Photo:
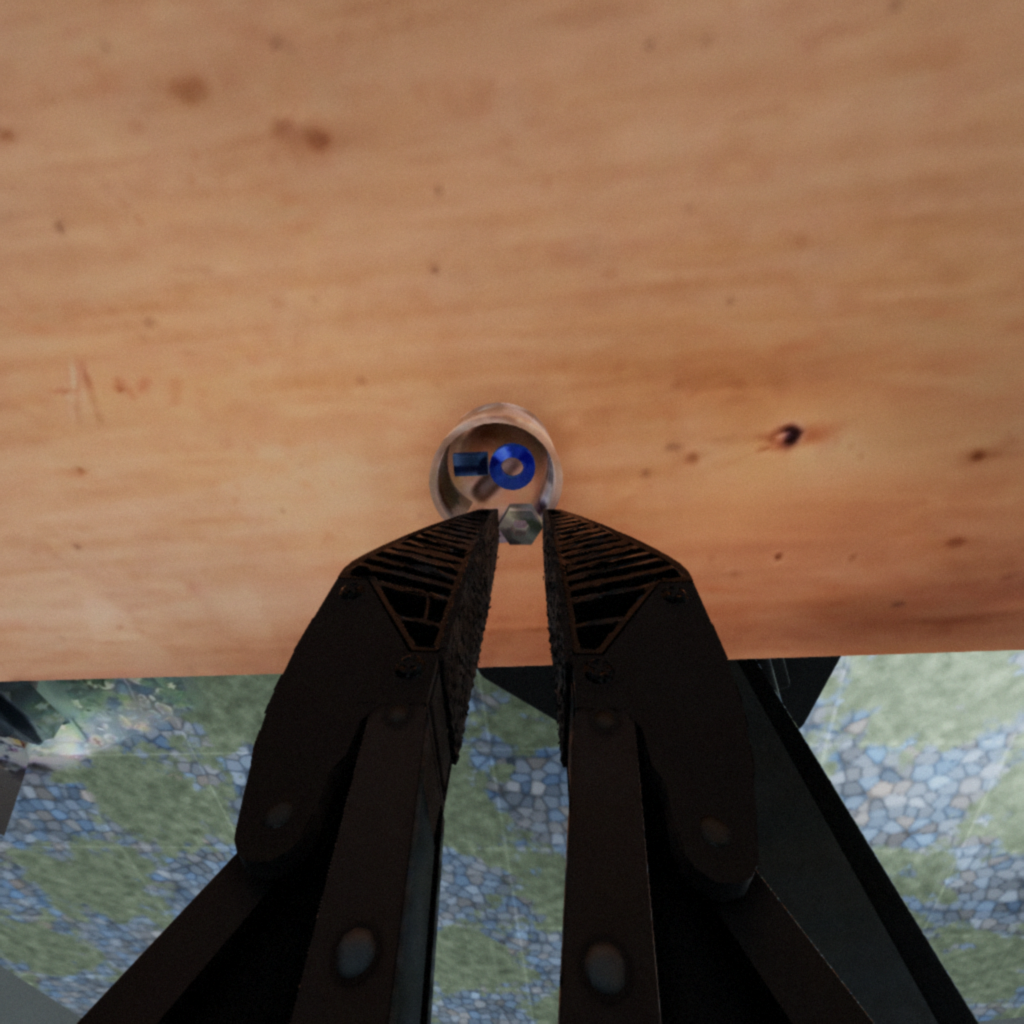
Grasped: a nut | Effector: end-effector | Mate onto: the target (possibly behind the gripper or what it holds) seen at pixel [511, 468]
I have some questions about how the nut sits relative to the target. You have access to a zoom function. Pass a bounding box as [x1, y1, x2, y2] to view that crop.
[480, 430, 610, 560]
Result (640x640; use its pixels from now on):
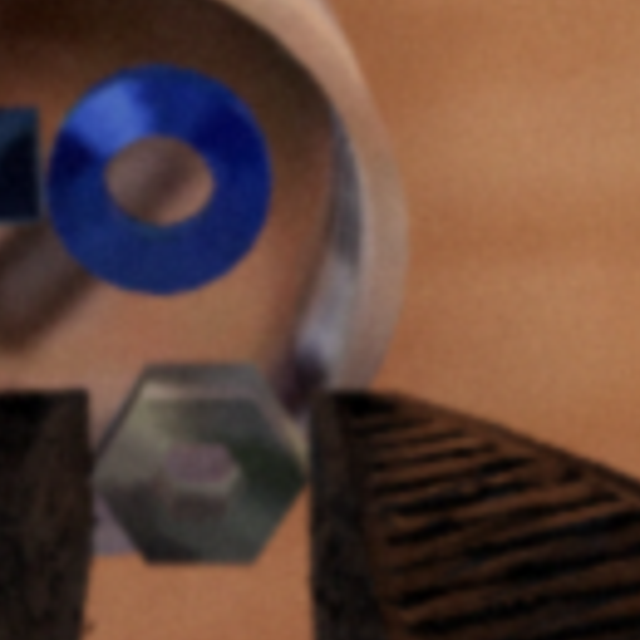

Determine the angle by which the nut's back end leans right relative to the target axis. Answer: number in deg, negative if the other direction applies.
0.8

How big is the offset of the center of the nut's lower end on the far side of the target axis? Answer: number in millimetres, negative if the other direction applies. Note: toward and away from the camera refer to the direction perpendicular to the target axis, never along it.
8
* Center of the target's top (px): (157, 190)
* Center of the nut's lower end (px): (201, 444)
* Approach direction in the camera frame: [0.06, -0.40, 0.91]
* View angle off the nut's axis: 27.3°
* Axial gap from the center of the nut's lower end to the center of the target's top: 25 mm
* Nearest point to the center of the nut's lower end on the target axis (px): (133, 319)
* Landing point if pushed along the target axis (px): (215, 300)
